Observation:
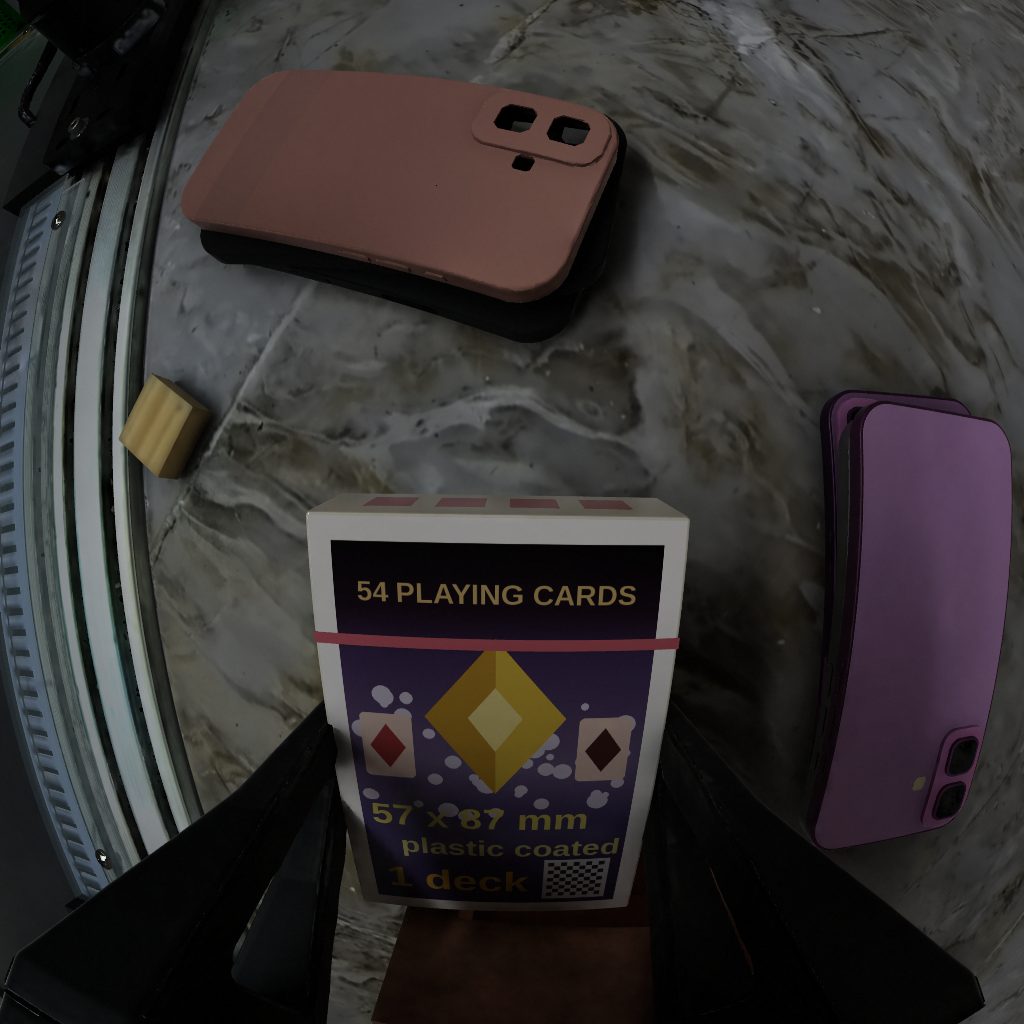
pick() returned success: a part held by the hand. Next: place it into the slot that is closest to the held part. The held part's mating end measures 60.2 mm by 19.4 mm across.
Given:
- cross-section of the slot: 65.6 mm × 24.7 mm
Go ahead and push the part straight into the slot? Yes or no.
No. Tilt the part's tail end 5.2 degrees to the near side, pivoting on its leading end. Turn it 6.4 degrees clockwise, as seen from its tail end. Shift the part 24.7 mm right and 3.4 mm to the far side. Then push it straight in.

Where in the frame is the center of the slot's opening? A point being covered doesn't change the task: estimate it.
(597, 887)

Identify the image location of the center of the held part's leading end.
(496, 881)

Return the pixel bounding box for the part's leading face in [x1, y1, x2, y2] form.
[363, 846, 628, 907]

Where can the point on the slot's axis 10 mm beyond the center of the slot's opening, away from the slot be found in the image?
(601, 864)

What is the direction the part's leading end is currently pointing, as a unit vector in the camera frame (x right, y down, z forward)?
[-0.02, 0.98, 0.18]

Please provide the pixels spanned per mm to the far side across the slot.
3.1

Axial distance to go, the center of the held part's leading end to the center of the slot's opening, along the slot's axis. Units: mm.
5.5 mm

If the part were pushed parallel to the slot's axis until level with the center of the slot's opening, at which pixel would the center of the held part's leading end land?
(496, 893)
